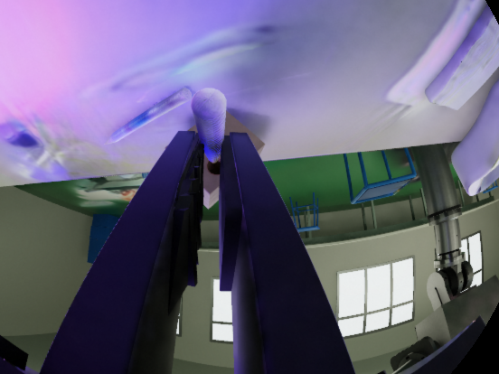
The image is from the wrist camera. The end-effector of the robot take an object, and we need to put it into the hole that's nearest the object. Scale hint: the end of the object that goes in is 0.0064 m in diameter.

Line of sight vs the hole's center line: 24°
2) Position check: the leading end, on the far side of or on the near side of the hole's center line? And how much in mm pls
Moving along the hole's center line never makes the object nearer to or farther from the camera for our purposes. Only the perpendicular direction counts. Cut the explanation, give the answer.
Near side, 1 mm
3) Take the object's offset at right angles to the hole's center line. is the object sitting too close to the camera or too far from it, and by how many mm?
too close to the camera, 1 mm
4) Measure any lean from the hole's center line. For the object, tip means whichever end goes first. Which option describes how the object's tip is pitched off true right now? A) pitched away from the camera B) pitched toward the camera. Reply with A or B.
A
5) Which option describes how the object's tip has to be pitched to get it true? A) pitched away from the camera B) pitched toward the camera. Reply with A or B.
B
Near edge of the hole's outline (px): (215, 174)
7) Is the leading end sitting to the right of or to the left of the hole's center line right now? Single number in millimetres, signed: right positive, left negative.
-2
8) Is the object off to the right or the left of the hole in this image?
The left
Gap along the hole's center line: 9 mm
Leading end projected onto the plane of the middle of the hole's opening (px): (213, 167)
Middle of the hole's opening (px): (216, 166)
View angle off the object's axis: 12°
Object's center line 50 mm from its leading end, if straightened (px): (221, 88)
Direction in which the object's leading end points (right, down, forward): [0.02, 0.20, 0.98]
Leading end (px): (213, 160)
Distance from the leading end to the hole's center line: 2 mm
